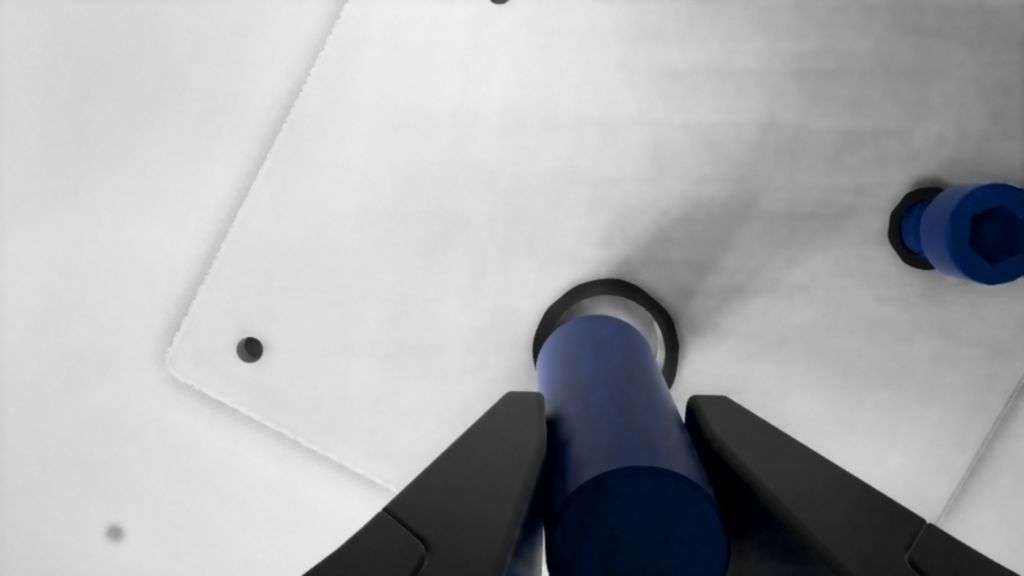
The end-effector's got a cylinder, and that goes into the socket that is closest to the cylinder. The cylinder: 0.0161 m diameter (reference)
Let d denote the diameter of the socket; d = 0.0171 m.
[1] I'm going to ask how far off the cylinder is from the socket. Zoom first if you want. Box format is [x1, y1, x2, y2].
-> [350, 166, 760, 576]
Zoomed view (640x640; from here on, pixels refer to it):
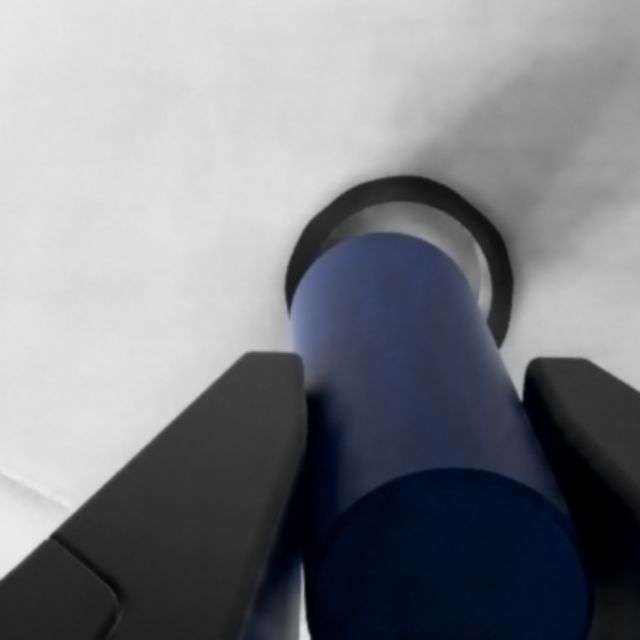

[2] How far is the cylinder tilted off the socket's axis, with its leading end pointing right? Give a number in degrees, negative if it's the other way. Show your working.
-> Leading end at [383, 320]
30 mm back along its center line: [416, 462]
If it were straight, that would be at [424, 402]
The difference has a component of 6.2 px left
At about 14.82 px/mm, that's 6.2 / 14.82 = 0.4 mm
Its rear end leans asin(0.4 / 30) = 1° that way, so its leading end points right
=> +1

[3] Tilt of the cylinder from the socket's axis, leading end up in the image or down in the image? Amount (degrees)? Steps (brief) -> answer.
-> Leading end at [383, 320]
30 mm back along its center line: [416, 462]
If it were straight, that would be at [424, 402]
The difference has a component of 61.2 px down in the image
At about 14.53 px/mm, that's 61.2 / 14.53 = 4.2 mm
Its rear end leans asin(4.2 / 30) = 8° that way, so its leading end points up in the image
=> 8° up

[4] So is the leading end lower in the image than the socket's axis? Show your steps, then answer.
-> Leading end at [383, 320], socket at [399, 294]
Gap along the axis ≈ 8.7 mm
Pushed straight in, it lands at [374, 303]
Its miss has a component of 9.2 px down in the image
Scale that way ≈ 10.75 px/mm
Offset = 9.2 / 10.75 = 0.9 mm
=> yes

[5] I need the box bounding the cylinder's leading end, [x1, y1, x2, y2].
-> [289, 230, 476, 408]

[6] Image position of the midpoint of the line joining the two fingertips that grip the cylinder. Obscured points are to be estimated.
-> [387, 424]

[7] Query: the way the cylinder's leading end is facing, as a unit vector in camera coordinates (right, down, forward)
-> [0.01, -0.24, 0.97]

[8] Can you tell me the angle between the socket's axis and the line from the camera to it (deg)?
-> 11

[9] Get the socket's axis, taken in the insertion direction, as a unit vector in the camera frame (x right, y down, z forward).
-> [-0.01, -0.10, 0.99]
